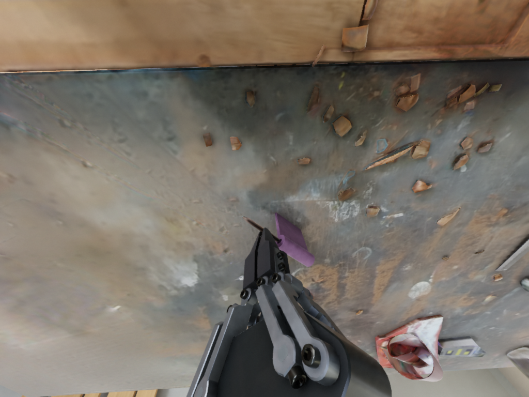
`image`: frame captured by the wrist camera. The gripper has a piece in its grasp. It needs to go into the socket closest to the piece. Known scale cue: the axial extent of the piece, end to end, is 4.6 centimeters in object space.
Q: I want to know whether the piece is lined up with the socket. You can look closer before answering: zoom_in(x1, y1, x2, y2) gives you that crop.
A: zoom_in(230, 160, 330, 260)
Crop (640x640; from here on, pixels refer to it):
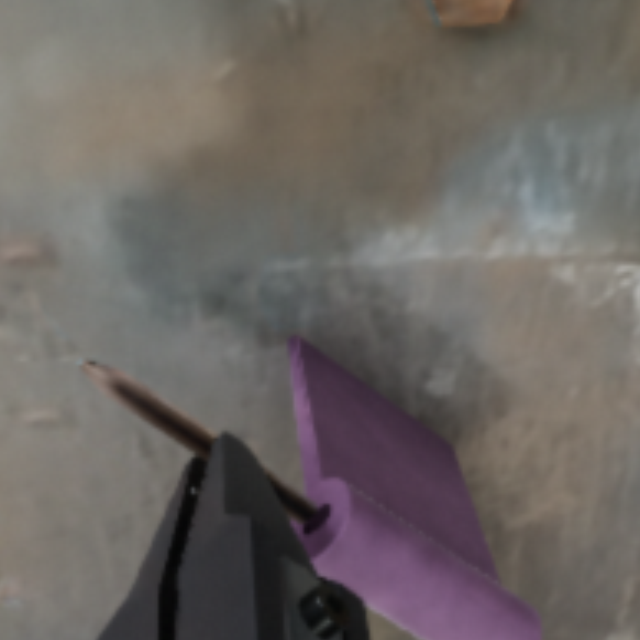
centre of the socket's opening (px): (317, 519)
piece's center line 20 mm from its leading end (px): (215, 452)
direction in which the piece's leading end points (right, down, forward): [0.74, 0.56, 0.38]
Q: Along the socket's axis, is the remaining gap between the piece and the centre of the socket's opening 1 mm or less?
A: yes
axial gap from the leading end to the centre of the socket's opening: 0.2 mm
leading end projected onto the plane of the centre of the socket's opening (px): (310, 515)
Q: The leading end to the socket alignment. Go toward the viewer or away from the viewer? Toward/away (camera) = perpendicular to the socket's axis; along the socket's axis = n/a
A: toward
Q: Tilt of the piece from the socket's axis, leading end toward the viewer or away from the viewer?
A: away
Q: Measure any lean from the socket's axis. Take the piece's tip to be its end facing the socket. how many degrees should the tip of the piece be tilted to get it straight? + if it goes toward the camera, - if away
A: +2°
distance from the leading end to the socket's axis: 2.4 mm
